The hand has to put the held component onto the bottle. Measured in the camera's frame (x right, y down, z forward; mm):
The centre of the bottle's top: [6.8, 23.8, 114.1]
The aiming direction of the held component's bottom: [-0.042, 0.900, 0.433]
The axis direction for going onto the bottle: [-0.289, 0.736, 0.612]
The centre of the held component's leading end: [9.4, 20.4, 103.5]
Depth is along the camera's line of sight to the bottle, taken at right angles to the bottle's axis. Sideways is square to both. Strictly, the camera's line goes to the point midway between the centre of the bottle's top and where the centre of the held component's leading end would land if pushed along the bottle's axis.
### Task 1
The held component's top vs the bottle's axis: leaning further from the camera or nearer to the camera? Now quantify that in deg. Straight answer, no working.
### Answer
further, 7.1°

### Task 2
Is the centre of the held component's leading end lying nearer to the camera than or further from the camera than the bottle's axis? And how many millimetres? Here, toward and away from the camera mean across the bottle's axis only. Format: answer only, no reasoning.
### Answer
nearer, 5.5 mm

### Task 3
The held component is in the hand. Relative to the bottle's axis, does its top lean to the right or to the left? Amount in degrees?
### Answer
left, 18.7°

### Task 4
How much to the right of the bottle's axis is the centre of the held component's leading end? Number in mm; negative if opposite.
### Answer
+2.3
